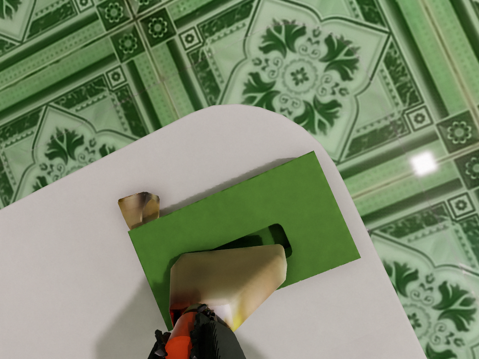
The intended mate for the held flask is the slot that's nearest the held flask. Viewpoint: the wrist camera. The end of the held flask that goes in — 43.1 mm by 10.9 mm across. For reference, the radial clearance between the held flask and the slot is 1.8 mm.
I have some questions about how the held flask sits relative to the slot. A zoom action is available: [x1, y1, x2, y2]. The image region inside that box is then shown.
[120, 139, 340, 359]
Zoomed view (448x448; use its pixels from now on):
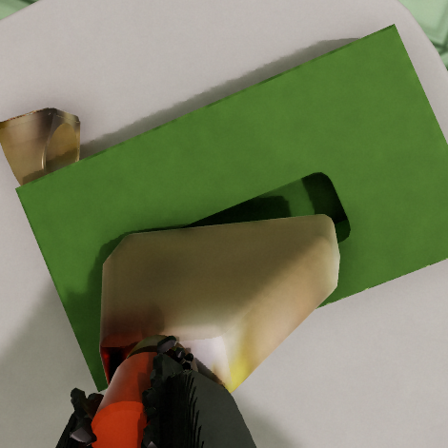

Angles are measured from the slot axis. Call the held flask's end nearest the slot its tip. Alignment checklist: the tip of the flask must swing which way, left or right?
left

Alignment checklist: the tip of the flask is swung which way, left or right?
right

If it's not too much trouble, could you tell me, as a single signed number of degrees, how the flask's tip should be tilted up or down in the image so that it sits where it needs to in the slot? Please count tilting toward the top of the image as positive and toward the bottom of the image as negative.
-11.6°

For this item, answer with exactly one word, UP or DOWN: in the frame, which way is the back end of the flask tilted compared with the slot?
DOWN

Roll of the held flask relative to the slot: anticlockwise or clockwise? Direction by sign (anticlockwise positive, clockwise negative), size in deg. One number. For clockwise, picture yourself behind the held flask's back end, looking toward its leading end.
-14.4

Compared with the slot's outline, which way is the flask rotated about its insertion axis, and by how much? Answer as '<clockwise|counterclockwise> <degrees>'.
clockwise 14.4

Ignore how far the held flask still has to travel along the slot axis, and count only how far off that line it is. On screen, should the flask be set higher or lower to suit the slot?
lower

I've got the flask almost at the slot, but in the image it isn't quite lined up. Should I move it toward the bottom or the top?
bottom
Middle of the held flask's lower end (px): (230, 246)
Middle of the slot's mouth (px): (231, 246)
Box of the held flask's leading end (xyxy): [124, 210, 342, 279]
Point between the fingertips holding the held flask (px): (153, 388)
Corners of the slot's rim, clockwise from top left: (113, 255), (325, 168), (355, 236), (141, 321)
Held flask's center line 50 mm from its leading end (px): (144, 399)
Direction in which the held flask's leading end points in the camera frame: [0.22, -0.22, 0.95]
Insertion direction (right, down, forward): [0.16, -0.01, 0.99]
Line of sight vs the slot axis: 15.9°
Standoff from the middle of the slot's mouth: 0.3 cm
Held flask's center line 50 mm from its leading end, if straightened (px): (163, 328)
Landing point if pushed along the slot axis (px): (232, 243)
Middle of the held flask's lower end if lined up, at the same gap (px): (229, 249)
